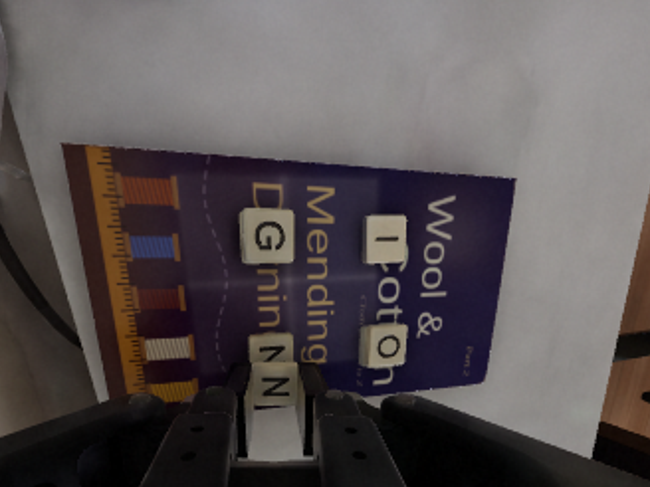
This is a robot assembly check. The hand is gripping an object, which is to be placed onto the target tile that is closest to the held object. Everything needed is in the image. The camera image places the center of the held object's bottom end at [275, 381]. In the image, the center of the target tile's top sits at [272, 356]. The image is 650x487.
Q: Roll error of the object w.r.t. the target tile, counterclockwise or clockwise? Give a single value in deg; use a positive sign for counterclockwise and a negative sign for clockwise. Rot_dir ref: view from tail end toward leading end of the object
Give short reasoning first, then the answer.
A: Across its leading end, its midline runs from [252, 382] to [298, 381]
Matched to the target tile, that would run from [253, 382] to [298, 381]
So it's rolled about 1° clockwise
So: -1
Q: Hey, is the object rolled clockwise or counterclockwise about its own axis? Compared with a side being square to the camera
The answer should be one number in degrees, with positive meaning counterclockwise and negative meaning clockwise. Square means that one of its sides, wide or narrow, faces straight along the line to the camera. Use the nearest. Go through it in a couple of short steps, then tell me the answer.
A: Across its leading end, its midline runs from [252, 382] to [298, 381]
Square to the camera, that would run from [253, 382] to [298, 381]
So it's rolled about 1° clockwise
So: -1
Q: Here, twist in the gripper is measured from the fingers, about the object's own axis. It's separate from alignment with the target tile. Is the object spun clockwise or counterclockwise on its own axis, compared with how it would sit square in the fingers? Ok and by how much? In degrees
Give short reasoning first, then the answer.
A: Across its leading end, its midline runs from [252, 382] to [298, 381]
Square in the fingers, that would run from [252, 381] to [298, 382]
So it's rolled about 1° counterclockwise
So: 1° counterclockwise
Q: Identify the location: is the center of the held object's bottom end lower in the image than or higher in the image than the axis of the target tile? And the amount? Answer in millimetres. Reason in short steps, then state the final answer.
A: Leading end at [275, 381], target tile at [272, 356]
Gap along the axis ≈ 5.4 mm
Pushed straight on, it lands at [273, 378]
Its miss has a component of 21.4 px down in the image
Scale that way ≈ 2.2 px/mm
Offset = 21.4 / 2.2 = 9.7 mm
So: 9.7 mm lower
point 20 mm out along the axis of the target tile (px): [283, 369]
